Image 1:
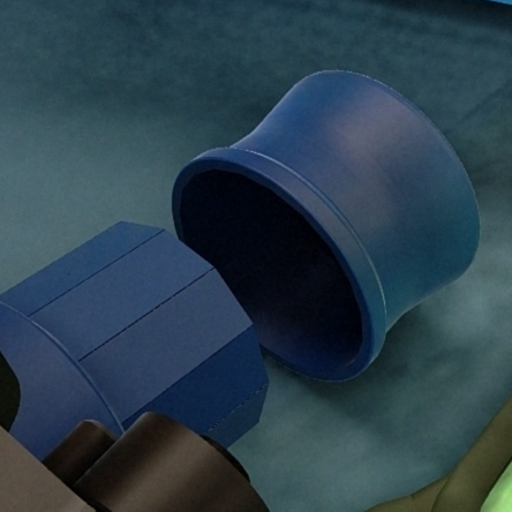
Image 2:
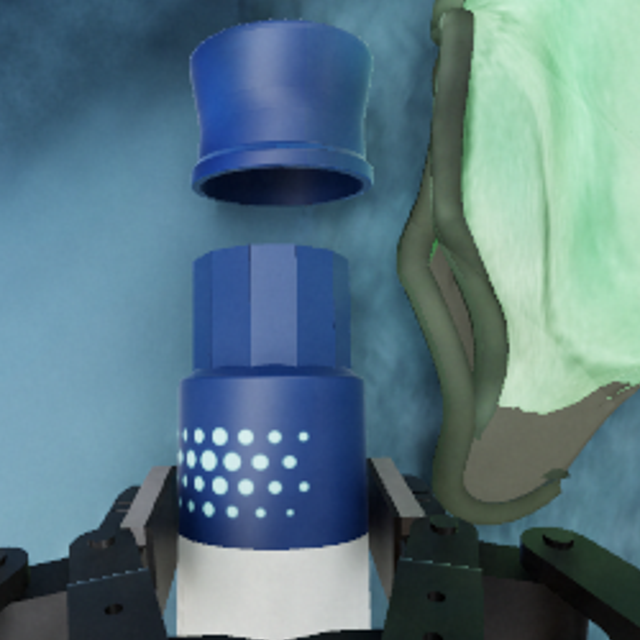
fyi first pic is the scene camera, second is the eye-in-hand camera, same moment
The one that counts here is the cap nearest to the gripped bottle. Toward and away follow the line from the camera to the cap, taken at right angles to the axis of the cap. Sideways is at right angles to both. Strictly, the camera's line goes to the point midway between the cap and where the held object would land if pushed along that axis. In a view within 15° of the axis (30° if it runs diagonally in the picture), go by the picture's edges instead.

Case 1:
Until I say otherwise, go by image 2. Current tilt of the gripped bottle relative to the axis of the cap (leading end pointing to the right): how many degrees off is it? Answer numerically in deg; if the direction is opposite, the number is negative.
0
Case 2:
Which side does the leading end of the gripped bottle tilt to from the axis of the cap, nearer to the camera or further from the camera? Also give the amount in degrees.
8 degrees further
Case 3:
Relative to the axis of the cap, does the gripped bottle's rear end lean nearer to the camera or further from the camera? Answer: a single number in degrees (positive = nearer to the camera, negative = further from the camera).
8
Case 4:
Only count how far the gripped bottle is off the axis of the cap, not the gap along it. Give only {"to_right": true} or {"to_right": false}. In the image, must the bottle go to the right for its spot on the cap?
{"to_right": true}
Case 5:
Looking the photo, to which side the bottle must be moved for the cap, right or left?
Right
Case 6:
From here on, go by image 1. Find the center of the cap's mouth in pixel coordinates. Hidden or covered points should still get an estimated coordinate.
[267, 274]
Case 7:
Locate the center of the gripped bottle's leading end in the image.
[175, 330]
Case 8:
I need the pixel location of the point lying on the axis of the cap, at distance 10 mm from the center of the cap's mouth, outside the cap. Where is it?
[228, 307]
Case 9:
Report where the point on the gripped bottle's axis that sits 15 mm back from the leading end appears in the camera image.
[110, 377]
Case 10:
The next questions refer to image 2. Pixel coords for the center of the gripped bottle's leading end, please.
[270, 265]
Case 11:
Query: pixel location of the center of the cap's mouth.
[281, 189]
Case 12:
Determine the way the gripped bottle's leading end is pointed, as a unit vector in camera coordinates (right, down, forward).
[-0.01, -1.00, 0.07]
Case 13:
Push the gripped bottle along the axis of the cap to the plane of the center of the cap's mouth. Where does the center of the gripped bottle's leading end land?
[270, 189]
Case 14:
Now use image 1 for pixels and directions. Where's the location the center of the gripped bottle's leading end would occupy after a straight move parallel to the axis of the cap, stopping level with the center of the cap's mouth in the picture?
[255, 264]
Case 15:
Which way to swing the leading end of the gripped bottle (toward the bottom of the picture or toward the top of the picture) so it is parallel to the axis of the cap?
Up
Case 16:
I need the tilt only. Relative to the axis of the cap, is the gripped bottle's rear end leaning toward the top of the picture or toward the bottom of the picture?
Up
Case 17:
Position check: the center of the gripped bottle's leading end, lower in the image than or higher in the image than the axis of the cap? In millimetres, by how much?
2.8 mm higher
